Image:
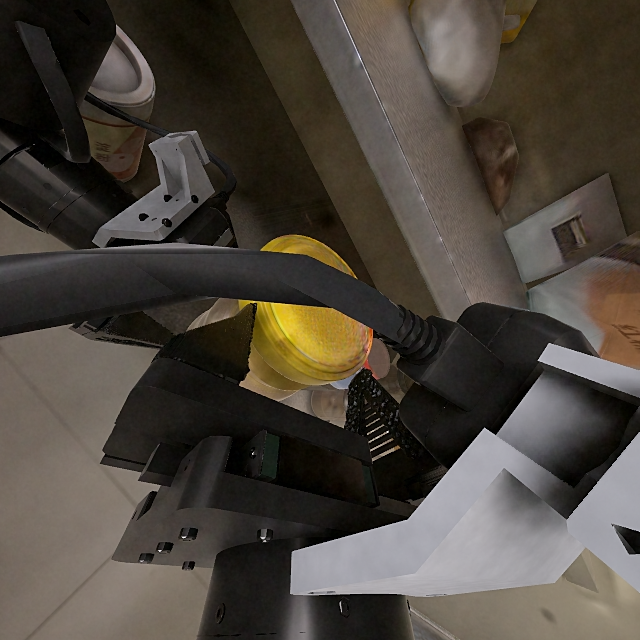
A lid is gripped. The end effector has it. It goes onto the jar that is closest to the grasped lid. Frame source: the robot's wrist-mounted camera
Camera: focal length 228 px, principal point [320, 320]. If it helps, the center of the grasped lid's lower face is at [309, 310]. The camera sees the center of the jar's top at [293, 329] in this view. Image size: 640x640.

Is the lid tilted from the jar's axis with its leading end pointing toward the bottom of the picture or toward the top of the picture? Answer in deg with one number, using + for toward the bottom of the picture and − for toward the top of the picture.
4.7

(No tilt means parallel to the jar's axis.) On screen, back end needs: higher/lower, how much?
Lower, 4.7°

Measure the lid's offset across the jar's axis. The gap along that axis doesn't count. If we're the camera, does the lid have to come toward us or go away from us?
away from us

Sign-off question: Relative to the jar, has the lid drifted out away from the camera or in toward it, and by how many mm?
In toward the camera, 5.4 mm

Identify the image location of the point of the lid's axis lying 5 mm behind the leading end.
[313, 308]

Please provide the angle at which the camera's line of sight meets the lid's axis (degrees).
44.1

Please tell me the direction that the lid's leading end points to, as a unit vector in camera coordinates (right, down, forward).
[-0.63, 0.32, 0.70]

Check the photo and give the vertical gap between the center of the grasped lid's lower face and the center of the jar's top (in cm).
3.50

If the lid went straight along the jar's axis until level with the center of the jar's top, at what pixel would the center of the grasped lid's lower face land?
[285, 321]

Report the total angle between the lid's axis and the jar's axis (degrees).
4.7
